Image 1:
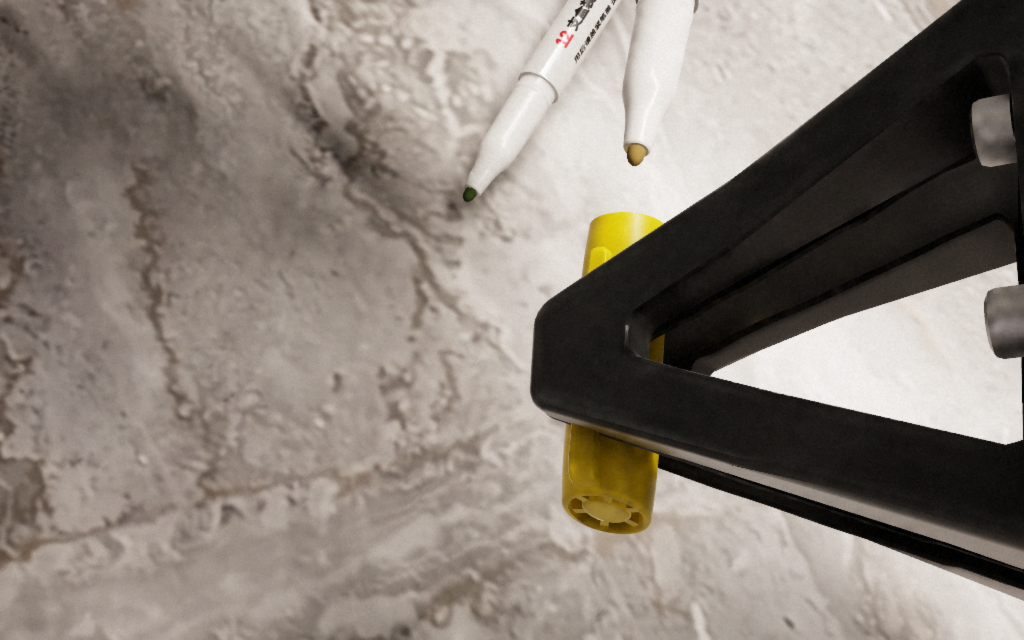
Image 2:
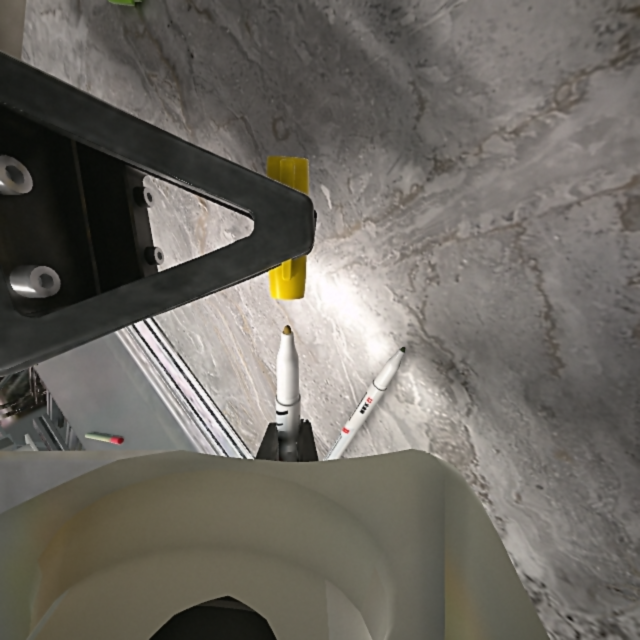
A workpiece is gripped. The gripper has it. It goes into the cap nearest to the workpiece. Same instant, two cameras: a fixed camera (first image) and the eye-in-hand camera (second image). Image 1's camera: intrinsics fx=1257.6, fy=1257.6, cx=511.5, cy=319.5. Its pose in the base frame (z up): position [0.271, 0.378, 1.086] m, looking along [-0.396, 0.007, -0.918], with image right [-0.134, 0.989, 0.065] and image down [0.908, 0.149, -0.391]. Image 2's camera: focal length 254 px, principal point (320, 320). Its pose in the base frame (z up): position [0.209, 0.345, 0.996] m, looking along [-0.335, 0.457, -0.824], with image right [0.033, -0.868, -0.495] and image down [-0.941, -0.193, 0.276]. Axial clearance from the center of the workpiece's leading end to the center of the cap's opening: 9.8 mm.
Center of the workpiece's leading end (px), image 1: (633, 165)
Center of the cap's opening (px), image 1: (628, 228)
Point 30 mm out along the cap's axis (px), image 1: (642, 41)
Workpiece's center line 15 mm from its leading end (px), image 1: (649, 85)
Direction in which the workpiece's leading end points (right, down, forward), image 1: [-0.21, 0.85, -0.49]
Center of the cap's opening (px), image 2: (287, 296)
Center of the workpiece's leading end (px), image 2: (287, 325)
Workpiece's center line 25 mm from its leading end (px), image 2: (288, 382)
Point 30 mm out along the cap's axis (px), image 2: (287, 379)
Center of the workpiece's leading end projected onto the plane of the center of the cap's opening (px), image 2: (287, 296)
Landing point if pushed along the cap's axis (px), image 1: (628, 228)
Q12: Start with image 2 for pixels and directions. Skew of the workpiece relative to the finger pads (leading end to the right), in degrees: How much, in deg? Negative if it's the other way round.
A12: -0.5
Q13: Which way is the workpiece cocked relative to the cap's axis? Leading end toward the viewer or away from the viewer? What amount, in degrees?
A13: 12.2 deg toward
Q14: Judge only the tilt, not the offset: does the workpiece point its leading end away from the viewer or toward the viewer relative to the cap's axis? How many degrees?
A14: 12.2 deg toward
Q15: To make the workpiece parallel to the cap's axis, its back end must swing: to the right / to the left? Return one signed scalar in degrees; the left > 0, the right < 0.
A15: 0.6
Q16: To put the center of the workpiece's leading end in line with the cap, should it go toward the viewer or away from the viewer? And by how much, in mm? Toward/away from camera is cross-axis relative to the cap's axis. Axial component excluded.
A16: 0.0 mm
